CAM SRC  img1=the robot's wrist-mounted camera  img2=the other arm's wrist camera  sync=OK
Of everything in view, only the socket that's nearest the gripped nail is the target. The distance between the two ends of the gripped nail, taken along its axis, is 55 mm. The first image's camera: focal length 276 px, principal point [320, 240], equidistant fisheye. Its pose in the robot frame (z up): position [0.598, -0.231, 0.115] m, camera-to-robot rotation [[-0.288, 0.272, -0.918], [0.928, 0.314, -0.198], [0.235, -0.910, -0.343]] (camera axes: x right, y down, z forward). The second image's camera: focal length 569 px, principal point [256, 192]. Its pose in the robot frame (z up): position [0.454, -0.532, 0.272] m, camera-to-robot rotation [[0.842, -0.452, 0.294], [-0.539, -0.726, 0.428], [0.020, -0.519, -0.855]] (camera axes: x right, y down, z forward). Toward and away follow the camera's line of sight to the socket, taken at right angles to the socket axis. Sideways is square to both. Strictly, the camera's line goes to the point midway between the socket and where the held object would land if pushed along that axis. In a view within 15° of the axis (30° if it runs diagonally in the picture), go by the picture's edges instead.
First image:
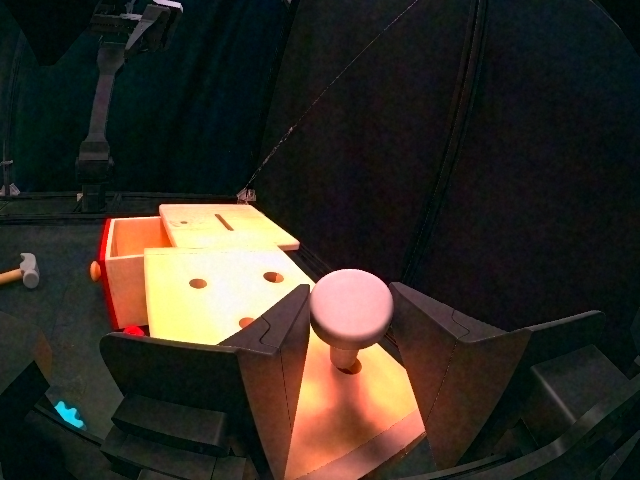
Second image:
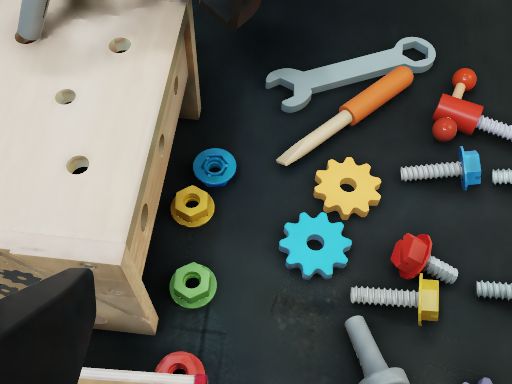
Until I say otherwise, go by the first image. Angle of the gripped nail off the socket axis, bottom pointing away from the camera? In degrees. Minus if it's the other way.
+26
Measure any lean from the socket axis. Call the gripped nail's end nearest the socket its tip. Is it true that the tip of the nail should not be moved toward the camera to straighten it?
No
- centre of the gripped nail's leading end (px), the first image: [342, 356]
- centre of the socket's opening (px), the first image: [348, 363]
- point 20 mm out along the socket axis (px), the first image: [359, 337]
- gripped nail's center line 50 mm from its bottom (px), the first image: [351, 307]
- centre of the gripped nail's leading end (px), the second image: [29, 33]
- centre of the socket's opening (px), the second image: [27, 35]
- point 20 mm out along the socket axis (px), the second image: [16, 10]
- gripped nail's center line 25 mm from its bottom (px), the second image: [35, 0]
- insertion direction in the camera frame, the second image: [-0.02, 0.52, 0.85]
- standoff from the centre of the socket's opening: 0.45 cm
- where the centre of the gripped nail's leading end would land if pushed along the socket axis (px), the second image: [31, 38]
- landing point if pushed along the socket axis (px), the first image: [340, 362]
